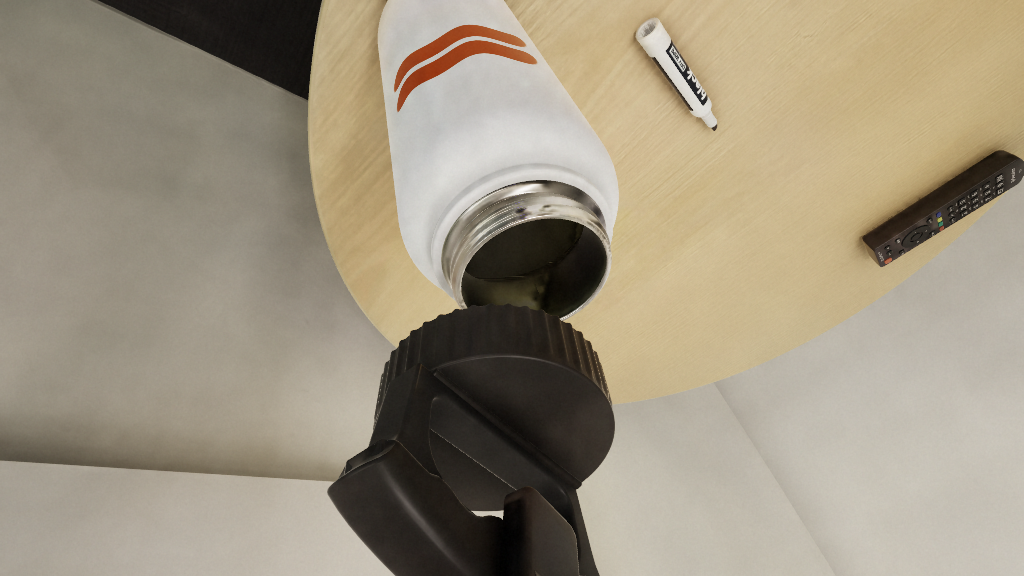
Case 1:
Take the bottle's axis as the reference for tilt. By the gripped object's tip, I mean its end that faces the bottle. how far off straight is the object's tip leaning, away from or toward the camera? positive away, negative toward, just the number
+12°
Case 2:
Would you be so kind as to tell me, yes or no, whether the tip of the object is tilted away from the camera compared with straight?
Yes
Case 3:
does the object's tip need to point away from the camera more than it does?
no
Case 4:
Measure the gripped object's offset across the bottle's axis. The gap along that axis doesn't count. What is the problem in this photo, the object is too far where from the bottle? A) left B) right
A
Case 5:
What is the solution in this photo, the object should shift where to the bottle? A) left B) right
B
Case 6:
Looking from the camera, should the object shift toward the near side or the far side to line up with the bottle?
Near side
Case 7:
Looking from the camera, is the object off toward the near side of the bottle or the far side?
Far side
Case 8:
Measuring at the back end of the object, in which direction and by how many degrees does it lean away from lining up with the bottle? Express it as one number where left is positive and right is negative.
+7°
